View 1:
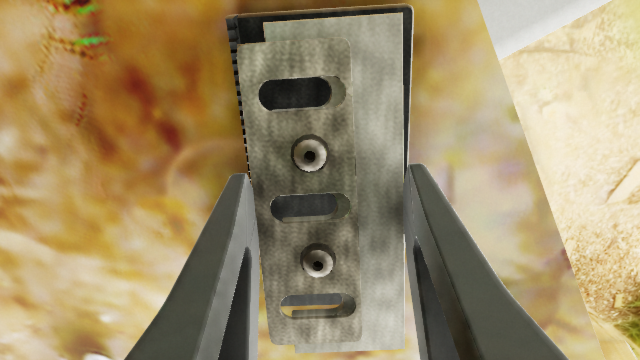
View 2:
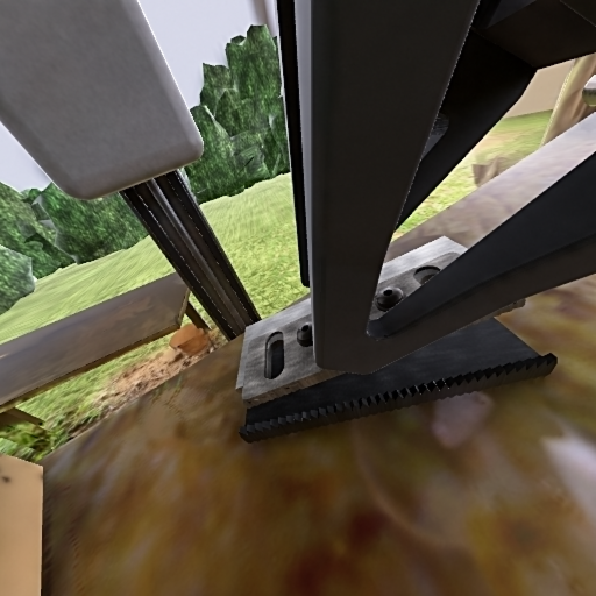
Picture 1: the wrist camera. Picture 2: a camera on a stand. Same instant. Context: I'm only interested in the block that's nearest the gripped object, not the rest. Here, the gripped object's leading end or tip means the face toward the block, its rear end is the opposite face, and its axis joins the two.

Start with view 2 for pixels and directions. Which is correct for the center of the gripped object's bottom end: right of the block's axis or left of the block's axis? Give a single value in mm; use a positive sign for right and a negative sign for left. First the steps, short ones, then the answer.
Leading end at [350, 320], block at [362, 346]
Gap along the axis ≈ 13.8 mm
Pushed straight on, it lands at [356, 347]
Its miss has a component of 5.9 px left
Scale that way ≈ 2.85 px/mm
Offset = 5.9 / 2.85 = 2.1 mm
So: -2.1
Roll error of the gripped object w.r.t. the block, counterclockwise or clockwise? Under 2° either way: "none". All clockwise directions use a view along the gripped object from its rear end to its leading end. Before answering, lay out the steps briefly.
Across its leading end, its midline runs from [244, 365] to [483, 264]
Matched to the block, that would run from [244, 366] to [482, 263]
So it's rolled about 1° clockwise
So: none
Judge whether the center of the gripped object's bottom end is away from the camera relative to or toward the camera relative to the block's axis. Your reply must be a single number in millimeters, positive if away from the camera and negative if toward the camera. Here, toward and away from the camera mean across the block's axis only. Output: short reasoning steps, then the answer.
View 2: leading end at [350, 320], block at [362, 346]
View 1: leading end at [329, 201], block at [329, 183]
Let g be the gap along the axis, d the offset away from view 2's camera, and s the offset to the right in view 2
s ≈ -2.1 mm
In view 2 it looks 8.5 mm out along the axis: 0.63 g + 0.78 d + 0.02 s = 8.5
In view 1 it looks 0.0 mm across the axis (right is positive): 1.0 d - 0.09 s = 0.0
Solving: g = 13.8 mm, d = -0.2 mm
So: -0.2
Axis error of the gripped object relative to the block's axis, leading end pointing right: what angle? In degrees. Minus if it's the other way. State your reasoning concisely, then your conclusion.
Leading end at [350, 320]
10 mm back along its center line: [339, 299]
If it were straight, that would be at [345, 297]
The difference has a component of 5.7 px left
At about 3.4 px/mm, that's 5.7 / 3.4 = 1.7 mm
Its rear end leans asin(1.7 / 10) = 10° that way, so its leading end points right
So: 10
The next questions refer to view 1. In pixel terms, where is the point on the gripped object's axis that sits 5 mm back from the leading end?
[329, 208]
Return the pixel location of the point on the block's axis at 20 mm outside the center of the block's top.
[329, 222]
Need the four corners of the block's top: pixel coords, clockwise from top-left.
[221, 19], [412, 3], [407, 302], [272, 308]
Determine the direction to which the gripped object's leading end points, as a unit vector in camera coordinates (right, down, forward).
[0.02, -0.28, 0.96]
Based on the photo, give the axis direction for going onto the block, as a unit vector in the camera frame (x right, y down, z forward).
[0.02, -0.44, 0.90]
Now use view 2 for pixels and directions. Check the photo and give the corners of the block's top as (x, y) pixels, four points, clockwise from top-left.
[253, 336], [446, 278], [553, 362], [243, 441]
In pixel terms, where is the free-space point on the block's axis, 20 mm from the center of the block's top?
[353, 305]
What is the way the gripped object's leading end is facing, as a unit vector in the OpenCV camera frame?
[0.45, 0.71, 0.54]
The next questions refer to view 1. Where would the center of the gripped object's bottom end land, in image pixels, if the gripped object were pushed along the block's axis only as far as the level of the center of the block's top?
[329, 176]
